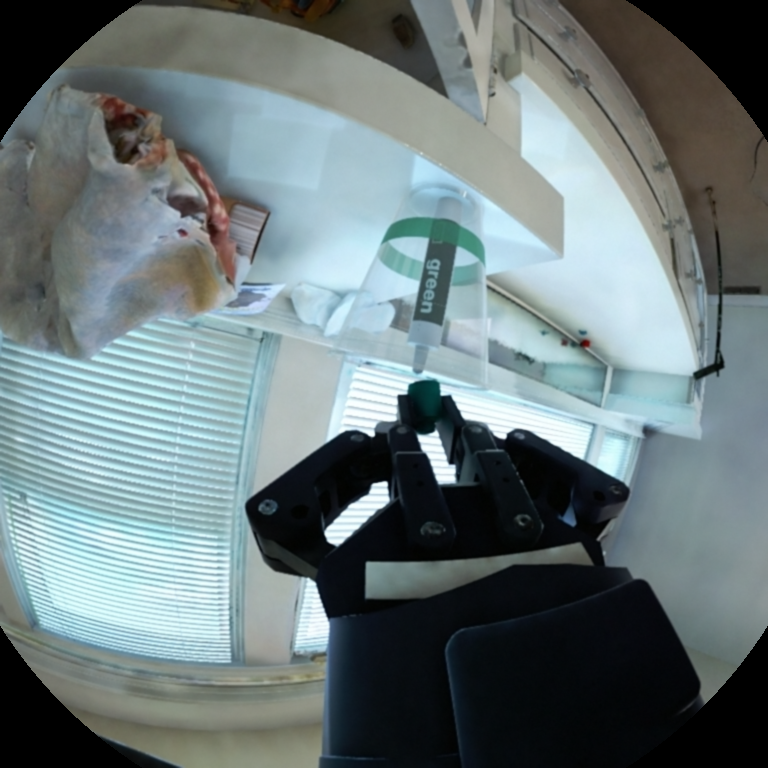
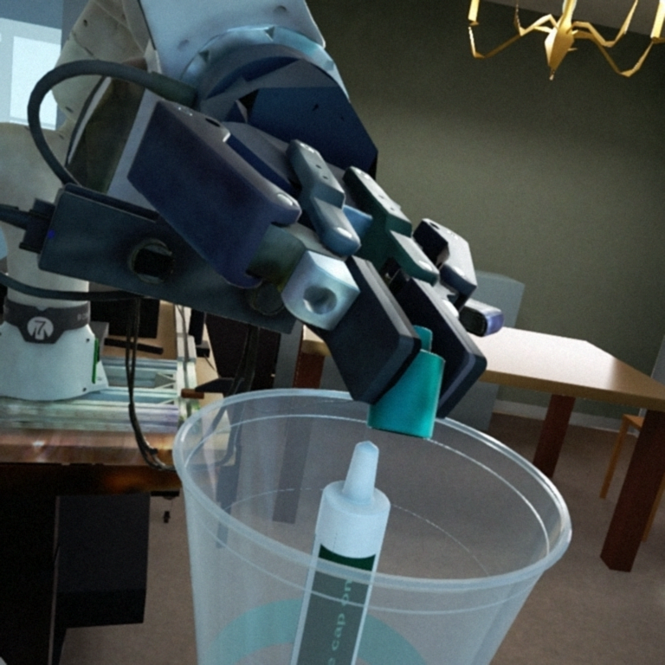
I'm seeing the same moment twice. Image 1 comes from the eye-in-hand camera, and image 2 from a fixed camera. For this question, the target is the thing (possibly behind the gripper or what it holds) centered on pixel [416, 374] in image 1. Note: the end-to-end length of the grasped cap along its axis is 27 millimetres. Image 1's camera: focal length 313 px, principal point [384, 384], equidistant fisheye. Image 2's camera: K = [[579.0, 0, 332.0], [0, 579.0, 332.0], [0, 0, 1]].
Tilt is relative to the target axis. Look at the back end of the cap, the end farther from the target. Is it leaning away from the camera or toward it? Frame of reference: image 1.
Toward it
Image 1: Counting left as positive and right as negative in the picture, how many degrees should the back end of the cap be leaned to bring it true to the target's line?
13.8°
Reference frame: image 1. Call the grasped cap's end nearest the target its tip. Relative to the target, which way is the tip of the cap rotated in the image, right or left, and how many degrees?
Left, 13.8 degrees
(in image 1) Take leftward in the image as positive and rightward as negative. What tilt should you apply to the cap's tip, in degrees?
-13.8°
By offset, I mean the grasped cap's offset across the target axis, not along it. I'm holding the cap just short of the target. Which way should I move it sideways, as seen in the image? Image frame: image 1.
Left.
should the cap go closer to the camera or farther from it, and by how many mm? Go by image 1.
closer to the camera, 4.9 mm
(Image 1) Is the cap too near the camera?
No
